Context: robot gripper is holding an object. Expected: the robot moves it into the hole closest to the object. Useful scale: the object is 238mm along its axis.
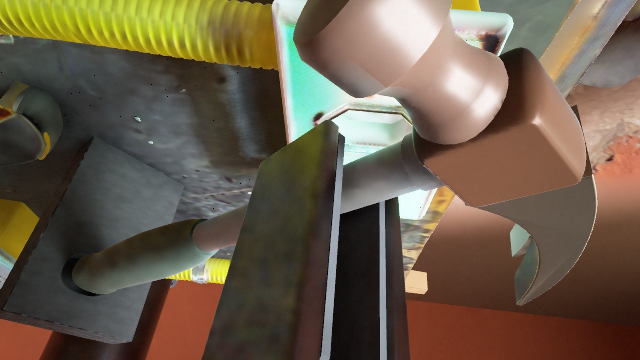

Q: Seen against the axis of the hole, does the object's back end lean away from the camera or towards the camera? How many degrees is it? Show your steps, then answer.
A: Leading end at (96, 274)
50 mm back along its center line: (130, 263)
If it were straight, that would be at (141, 258)
The difference has a component of 12.3 px towards the camera
At about 2.04 px/mm, that's 12.3 / 2.04 = 6.0 mm
Its back end leans asin(6.0 / 50) = 7° that way, so its leading end points away from the camera
=> Towards, 7°
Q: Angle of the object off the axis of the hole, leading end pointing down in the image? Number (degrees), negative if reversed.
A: 0
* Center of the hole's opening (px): (89, 274)
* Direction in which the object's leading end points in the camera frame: [-0.70, 0.27, 0.66]
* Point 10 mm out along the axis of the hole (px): (97, 271)
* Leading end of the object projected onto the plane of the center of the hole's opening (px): (90, 277)
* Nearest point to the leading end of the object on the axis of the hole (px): (96, 272)
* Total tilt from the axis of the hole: 7°
